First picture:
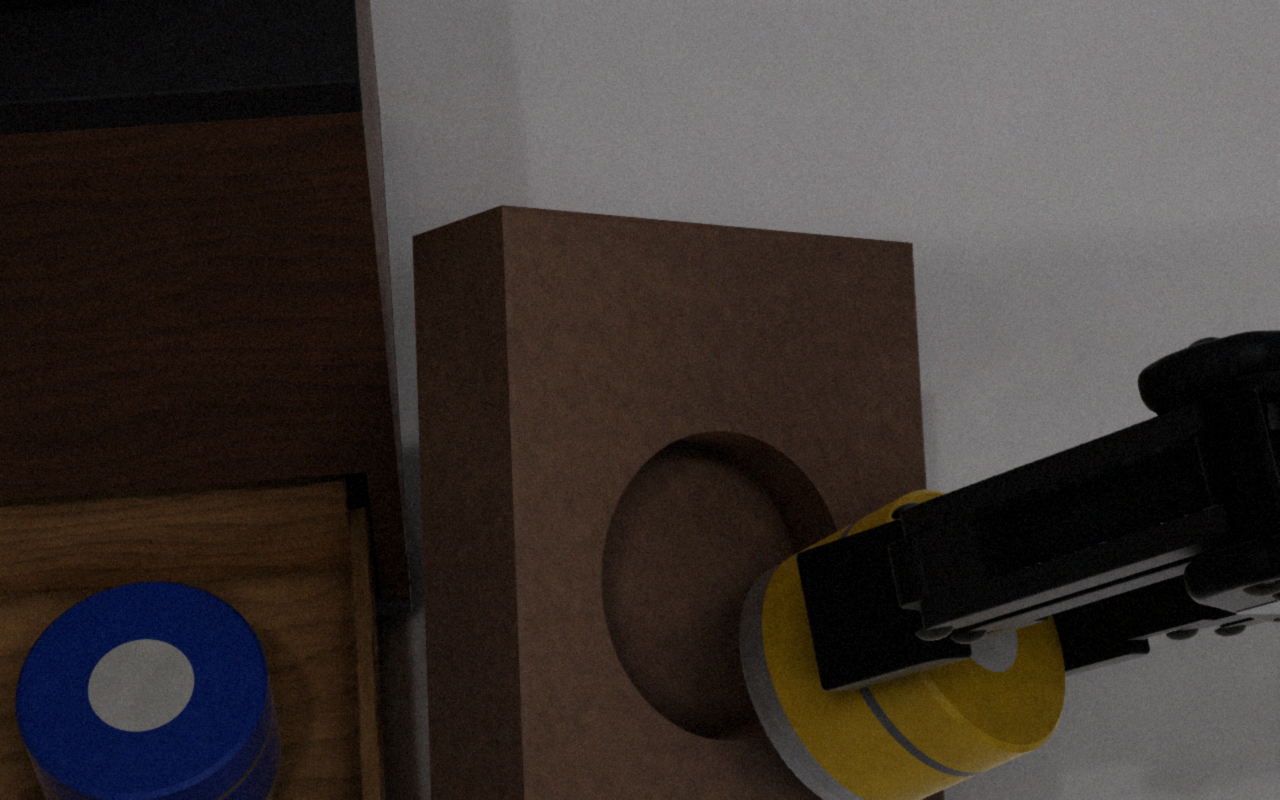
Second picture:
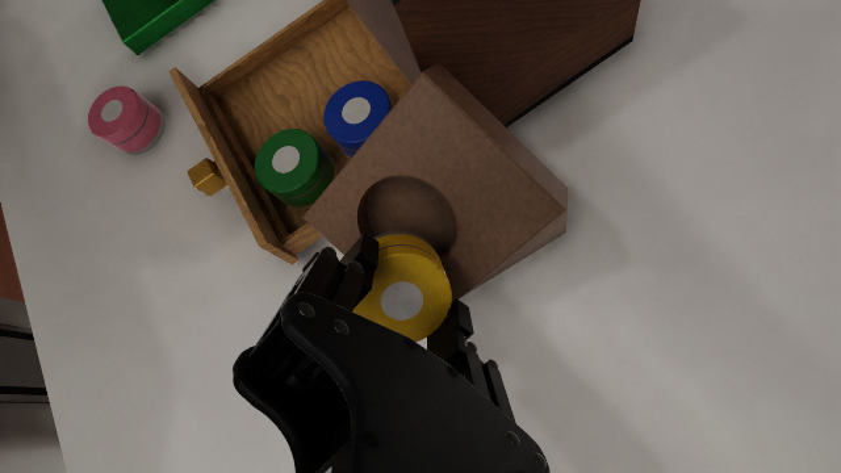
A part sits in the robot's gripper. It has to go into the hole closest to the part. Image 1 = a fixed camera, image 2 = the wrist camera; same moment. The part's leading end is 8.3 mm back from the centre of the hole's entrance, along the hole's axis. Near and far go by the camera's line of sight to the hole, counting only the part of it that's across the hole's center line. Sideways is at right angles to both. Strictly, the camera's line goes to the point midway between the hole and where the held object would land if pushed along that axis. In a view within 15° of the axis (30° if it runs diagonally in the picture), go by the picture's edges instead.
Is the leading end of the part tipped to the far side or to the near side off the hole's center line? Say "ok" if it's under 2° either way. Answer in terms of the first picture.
Near side
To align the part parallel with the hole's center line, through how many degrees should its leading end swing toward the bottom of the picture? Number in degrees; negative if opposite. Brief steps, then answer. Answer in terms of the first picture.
Leading end at [831, 688]
10 mm back along its center line: [884, 662]
If it were straight, that would be at [877, 687]
The difference has a component of 23.7 px toward the top of the picture
At about 7.3 px/mm, that's 23.7 / 7.3 = 3.2 mm
Its rear end leans asin(3.2 / 10) = 19° that way, so its leading end points toward the bottom of the picture
Answer: -19
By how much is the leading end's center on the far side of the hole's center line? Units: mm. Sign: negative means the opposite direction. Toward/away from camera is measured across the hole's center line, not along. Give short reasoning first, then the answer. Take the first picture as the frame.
The first picture: leading end at [831, 688], hole at [728, 584]
The second picture: leading end at [396, 273], hole at [406, 225]
Let g be the gap along the axis, d the offset away from the first picture's camera, and s the offset downward in the first picture
s ≈ 15.5 mm
In the first picture it looks 12.9 mm out along the axis: 0.61 g + 0.79 d - 0.03 s = 12.9
In the second picture it looks 8.9 mm across the axis (right is positive): 1.0 d - 0.1 s = 8.9
Solving: g = 8.4 mm, d = 10.5 mm
Answer: +10.5
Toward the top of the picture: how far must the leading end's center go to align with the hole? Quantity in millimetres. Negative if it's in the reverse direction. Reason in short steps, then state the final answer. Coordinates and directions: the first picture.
Leading end at [831, 688], hole at [728, 584]
Gap along the axis ≈ 8.3 mm
Pushed straight in, it lands at [794, 689]
Its miss has a component of 109.2 px toward the bottom of the picture
Scale that way ≈ 7.04 px/mm
Offset = 109.2 / 7.04 = 15.5 mm
Answer: +15.5
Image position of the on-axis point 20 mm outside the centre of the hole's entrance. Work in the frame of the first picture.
[818, 576]
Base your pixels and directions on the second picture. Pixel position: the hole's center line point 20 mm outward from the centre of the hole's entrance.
[390, 245]
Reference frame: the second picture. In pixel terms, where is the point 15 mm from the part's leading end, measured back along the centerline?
[399, 287]
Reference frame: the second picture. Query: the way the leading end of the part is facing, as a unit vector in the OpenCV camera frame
[-0.11, -0.33, 0.94]
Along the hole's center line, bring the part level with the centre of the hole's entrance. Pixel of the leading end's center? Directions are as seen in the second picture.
[402, 263]
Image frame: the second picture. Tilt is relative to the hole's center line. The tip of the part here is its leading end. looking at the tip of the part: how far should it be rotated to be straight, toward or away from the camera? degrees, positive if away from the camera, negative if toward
-18°
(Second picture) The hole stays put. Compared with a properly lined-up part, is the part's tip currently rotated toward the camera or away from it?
The tip is rotated 18° away from the camera.
